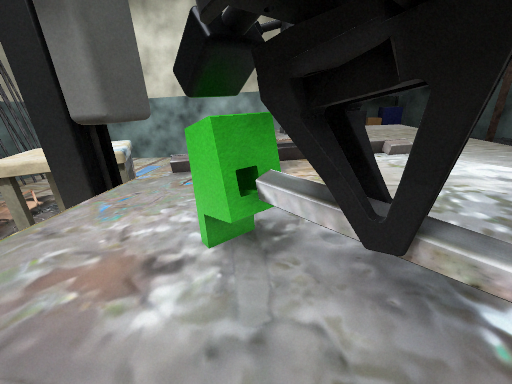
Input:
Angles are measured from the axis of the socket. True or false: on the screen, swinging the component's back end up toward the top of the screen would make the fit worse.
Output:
False
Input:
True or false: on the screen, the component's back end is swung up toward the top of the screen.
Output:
False
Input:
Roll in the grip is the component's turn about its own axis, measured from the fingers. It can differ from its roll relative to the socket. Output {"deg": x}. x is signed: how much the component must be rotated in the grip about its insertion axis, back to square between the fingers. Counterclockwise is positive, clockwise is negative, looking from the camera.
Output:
{"deg": -13.0}
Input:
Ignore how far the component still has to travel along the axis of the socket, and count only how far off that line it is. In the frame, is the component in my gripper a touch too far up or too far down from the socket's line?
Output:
down
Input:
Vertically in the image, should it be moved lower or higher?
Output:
Higher
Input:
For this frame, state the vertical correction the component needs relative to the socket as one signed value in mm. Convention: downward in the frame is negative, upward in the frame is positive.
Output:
+2 mm
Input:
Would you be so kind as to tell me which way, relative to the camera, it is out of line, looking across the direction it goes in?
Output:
Away from the camera
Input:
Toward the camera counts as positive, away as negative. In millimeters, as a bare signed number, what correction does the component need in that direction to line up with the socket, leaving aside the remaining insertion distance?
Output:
6
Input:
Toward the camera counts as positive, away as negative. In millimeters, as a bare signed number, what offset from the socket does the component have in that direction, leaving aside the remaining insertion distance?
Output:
-6
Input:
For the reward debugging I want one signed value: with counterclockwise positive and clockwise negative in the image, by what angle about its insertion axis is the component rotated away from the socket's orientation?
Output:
15.0°
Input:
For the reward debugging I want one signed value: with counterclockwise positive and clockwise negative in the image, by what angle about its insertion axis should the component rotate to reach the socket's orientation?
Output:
-15.0°
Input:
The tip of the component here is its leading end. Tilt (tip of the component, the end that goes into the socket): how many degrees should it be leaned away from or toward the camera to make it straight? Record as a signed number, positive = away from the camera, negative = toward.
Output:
12.4°
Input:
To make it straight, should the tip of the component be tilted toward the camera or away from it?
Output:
The tip should be tilted 12.4° away from the camera.
